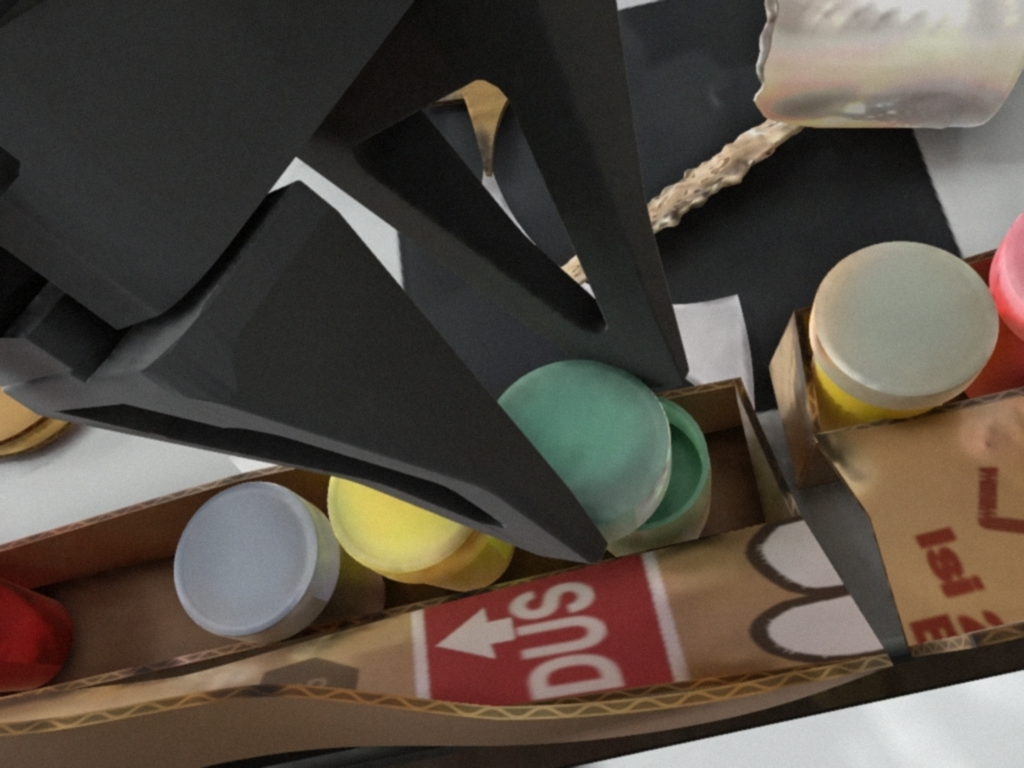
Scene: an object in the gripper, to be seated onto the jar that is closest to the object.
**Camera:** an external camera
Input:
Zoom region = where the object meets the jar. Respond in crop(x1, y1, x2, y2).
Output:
crop(440, 240, 800, 600)
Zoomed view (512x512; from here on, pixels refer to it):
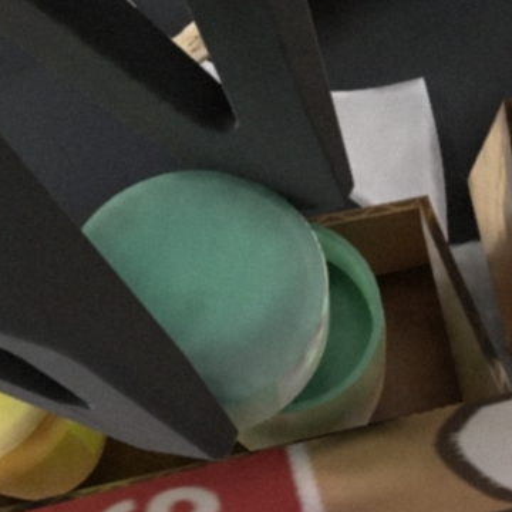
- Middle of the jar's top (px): x=278, y=312
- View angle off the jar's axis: 17°
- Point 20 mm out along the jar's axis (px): x=266, y=260
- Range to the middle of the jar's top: 16.3 cm
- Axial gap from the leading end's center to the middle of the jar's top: 8.5 mm
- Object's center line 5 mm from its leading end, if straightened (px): x=192, y=304
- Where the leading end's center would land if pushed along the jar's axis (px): x=206, y=335

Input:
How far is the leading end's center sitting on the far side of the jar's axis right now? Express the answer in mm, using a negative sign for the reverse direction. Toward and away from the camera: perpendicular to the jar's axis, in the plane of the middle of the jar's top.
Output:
0.0

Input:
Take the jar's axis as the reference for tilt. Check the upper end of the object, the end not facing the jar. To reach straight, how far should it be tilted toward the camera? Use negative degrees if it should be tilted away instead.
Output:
8°

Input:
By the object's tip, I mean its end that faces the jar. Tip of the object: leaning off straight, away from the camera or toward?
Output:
Toward

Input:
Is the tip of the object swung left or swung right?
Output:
It's swung left.

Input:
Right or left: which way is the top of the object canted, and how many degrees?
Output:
Right, 4 degrees
